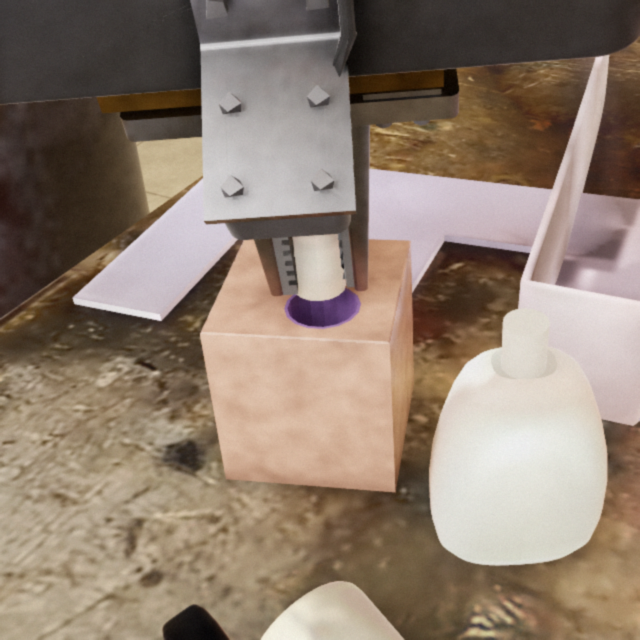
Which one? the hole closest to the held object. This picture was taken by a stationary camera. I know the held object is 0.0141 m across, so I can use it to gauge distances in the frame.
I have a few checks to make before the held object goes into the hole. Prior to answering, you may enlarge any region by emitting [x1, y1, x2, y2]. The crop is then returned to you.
[250, 220, 380, 350]
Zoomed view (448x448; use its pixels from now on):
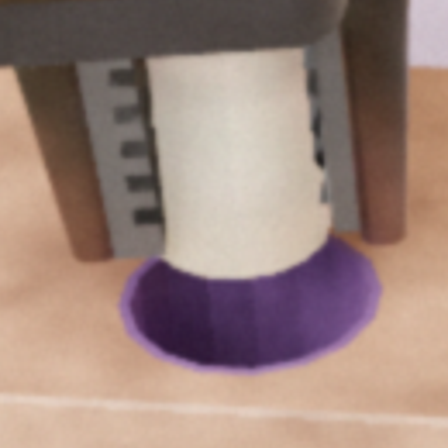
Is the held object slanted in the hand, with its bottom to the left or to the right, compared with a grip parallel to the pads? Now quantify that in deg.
Left, 0.9°
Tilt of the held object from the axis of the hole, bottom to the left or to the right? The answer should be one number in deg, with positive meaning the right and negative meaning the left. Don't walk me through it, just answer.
+0.1
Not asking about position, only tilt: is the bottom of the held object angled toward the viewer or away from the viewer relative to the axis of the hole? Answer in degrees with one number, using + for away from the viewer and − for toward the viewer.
-0.7
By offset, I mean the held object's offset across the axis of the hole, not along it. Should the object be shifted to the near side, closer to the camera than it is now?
Yes
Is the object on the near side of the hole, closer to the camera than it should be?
No
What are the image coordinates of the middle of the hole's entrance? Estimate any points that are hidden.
(250, 296)
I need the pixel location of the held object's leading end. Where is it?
(240, 229)
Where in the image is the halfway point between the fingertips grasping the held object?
(237, 135)
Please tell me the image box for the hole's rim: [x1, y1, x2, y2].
[131, 229, 369, 367]
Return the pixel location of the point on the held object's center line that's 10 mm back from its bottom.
(230, 122)
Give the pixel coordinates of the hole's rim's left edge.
(129, 307)
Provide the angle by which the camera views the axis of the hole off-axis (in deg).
55.1°
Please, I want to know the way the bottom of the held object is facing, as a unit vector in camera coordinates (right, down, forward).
[0.08, 0.82, 0.57]
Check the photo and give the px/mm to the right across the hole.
12.5
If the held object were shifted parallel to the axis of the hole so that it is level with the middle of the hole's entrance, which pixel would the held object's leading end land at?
(245, 283)
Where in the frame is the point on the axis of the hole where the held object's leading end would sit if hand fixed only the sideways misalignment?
(245, 242)
